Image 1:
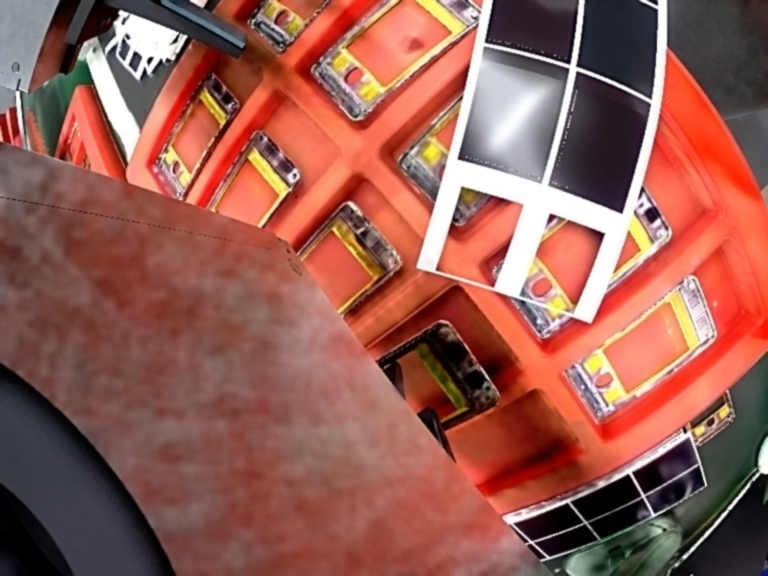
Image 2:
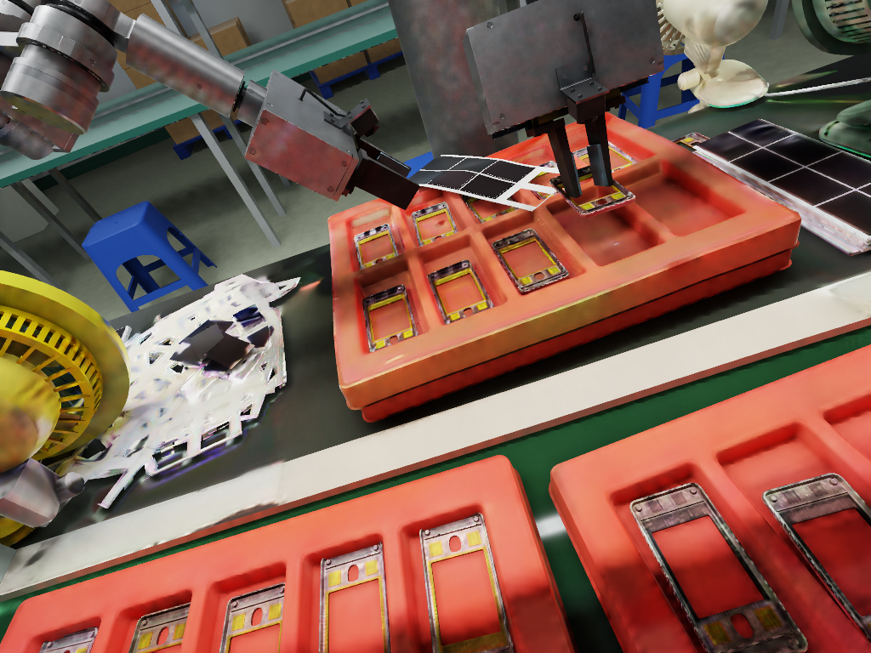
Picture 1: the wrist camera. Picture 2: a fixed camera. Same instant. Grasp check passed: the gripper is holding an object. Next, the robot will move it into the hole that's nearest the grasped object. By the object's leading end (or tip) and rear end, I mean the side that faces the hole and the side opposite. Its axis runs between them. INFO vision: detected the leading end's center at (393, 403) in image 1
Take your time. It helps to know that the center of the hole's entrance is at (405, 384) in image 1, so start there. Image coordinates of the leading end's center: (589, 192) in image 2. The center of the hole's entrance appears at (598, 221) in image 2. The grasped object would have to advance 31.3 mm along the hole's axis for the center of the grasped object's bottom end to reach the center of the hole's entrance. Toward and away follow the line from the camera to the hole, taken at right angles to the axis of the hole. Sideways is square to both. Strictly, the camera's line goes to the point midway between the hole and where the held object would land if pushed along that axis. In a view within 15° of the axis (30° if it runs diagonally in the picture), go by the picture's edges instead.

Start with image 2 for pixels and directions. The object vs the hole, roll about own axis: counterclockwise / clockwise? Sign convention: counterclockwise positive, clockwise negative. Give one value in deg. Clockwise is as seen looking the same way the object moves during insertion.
-5
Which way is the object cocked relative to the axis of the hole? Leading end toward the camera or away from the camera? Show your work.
If it were straight, the object would be seen about 60° from end-on
It's seen about 64° from end-on
Its rear end leans 64 - 60 = 4° away from the camera, so its leading end points toward the camera
Answer: Toward
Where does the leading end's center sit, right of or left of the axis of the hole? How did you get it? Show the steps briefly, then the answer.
Leading end at (589, 192), hole at (598, 221)
Gap along the axis ≈ 31.3 mm
Pushed straight in, it lands at (590, 219)
Its miss has a component of 8.3 px left
Scale that way ≈ 1.06 px/mm
Offset = 8.3 / 1.06 = 7.8 mm
Answer: Left
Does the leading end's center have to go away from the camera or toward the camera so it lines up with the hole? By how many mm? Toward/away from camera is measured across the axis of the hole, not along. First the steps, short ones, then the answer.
Image 2: leading end at (589, 192), hole at (598, 221)
Image 1: leading end at (393, 403), hole at (405, 384)
Let g be the gap along the axis, d the offset away from image 2's camera, and s the offset to the right in image 2
s ≈ -7.9 mm
In image 2 it looks 28.7 mm out along the axis: 0.83 g + 0.56 d + 0.01 s = 28.7
In image 1 it looks 11.0 mm out along the axis: 0.59 g - 0.5 d + 0.64 s = 11.0
Solving: g = 31.4 mm, d = 4.9 mm
Answer: Toward, 4.9 mm
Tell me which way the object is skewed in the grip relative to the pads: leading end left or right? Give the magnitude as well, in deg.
Unclear from this view: somewhere between 27° left and 19° right. I'd look again from closer, or from another side.
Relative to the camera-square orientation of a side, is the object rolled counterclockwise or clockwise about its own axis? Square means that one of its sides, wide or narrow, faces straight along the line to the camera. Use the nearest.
Counterclockwise
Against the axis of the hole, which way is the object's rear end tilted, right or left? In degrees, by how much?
Left, 2°
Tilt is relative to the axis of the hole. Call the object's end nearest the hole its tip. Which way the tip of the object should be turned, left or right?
It should be turned to the left.
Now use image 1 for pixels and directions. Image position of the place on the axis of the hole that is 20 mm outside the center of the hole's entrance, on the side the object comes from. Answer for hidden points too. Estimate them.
(395, 404)
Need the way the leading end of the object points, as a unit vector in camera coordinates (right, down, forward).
[0.26, -0.22, 0.94]
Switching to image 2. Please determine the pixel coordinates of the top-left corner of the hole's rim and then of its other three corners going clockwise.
(543, 205), (597, 184), (667, 240), (600, 266)
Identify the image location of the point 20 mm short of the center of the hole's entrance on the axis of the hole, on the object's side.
(598, 203)
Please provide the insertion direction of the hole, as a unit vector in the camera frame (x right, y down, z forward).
[0.28, 0.69, 0.67]
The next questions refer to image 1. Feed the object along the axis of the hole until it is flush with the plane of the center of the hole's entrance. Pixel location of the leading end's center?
(409, 372)
